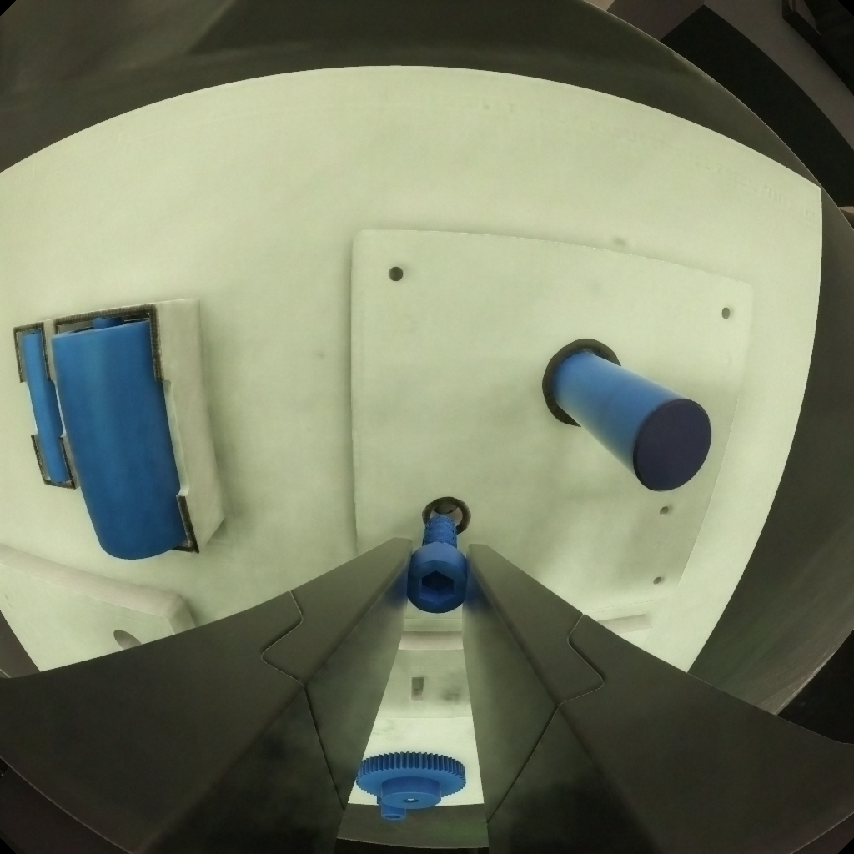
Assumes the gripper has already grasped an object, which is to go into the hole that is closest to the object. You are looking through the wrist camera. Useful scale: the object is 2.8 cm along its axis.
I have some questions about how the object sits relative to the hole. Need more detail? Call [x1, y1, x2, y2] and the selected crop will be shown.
[370, 450, 560, 640]
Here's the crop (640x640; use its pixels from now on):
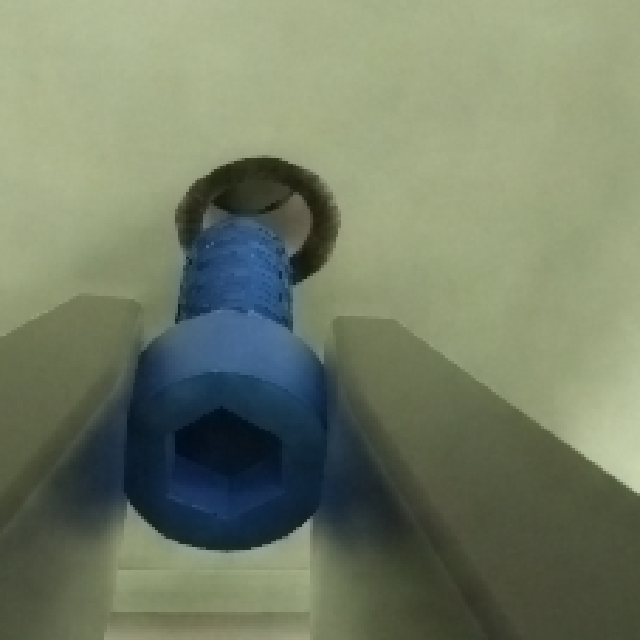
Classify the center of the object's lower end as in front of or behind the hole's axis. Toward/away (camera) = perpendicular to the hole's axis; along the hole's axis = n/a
In front
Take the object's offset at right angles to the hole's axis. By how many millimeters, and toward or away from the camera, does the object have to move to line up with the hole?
1.0 mm away from the camera.
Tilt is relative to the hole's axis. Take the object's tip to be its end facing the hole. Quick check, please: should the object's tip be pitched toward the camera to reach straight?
Yes
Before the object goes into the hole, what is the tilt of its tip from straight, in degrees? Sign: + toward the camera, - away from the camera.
-10°
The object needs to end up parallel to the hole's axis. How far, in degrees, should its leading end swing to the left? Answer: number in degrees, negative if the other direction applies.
4
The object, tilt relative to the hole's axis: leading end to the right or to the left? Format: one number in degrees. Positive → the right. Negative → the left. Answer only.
4
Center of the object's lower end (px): (237, 267)
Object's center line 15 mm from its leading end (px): (231, 361)
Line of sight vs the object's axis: 24°
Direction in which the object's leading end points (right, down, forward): [0.06, -0.17, 0.98]
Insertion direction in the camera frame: [-0.03, -0.33, 0.94]
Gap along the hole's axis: 6.8 mm
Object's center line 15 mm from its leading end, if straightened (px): (250, 394)
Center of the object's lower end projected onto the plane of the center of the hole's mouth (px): (233, 219)
